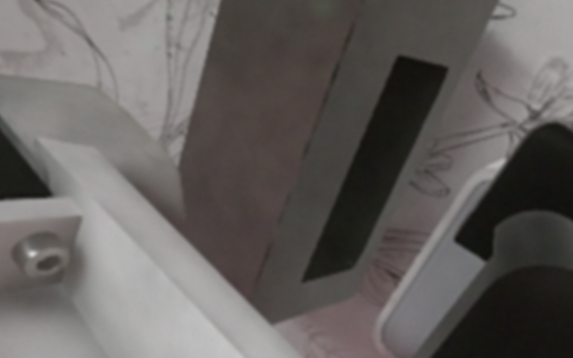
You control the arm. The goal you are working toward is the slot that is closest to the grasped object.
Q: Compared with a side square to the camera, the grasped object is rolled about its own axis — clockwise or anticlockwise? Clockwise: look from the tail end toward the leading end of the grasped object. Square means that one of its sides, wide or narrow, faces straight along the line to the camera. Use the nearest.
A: Anticlockwise

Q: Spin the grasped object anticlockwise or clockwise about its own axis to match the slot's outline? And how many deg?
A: 1.3° anticlockwise

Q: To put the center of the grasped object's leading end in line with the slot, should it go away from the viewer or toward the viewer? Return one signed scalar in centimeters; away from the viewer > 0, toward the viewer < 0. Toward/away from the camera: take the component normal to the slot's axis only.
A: -1.9

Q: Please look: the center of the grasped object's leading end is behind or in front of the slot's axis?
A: Behind

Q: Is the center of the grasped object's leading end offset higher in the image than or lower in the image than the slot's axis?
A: Lower

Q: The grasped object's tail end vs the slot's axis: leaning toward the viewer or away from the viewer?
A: Away

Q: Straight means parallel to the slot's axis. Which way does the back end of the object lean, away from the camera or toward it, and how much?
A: Away from the camera, 13.1 degrees.

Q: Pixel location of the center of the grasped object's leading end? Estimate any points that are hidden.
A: x=431, y=246

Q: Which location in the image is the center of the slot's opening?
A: x=372, y=179

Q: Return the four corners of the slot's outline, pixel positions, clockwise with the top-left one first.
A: x=397, y=54, x=451, y=67, x=354, y=268, x=300, y=283

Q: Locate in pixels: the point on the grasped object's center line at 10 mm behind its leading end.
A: x=458, y=267

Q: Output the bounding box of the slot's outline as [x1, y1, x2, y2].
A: [300, 54, 451, 283]

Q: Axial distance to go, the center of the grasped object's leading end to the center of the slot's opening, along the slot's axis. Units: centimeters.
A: 1.8 cm

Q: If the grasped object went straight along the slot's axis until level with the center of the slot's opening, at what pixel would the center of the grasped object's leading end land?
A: x=388, y=210

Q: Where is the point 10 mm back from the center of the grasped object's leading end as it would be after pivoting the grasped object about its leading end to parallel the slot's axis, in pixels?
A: x=456, y=267
